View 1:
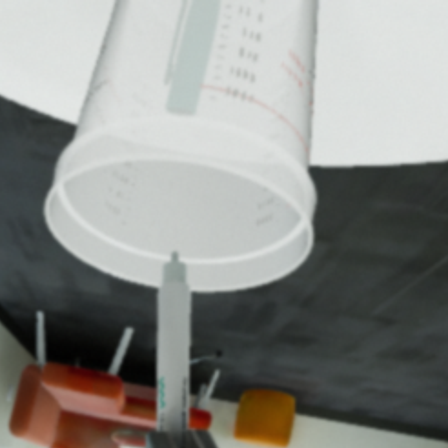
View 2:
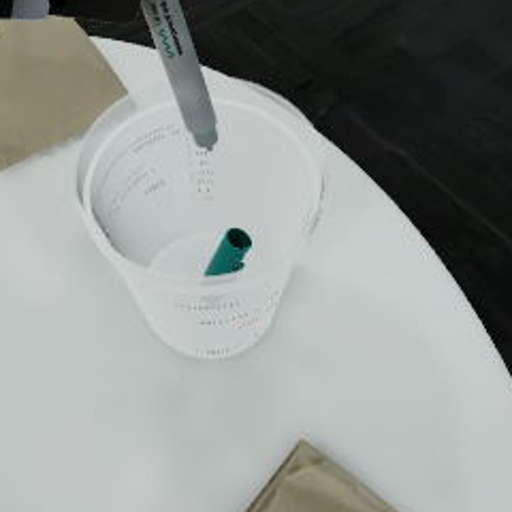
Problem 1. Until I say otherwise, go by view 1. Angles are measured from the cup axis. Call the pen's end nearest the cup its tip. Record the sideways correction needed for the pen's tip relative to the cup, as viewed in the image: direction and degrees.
Right, 9°
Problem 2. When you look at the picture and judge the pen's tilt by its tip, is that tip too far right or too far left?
The tip is too far left.
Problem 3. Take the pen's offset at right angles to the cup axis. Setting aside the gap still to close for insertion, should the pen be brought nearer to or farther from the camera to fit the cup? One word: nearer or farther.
nearer
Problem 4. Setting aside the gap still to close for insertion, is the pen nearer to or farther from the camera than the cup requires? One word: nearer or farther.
farther
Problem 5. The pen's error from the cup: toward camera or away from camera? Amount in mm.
Away from camera, 7.2 mm.
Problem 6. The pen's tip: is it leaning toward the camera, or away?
away
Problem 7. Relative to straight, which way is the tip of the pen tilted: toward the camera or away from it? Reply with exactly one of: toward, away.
away
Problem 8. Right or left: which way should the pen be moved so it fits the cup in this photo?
left
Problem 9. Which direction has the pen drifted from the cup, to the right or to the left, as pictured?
It has drifted to the right.
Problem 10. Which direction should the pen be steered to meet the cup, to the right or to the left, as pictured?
It should be steered to the left.
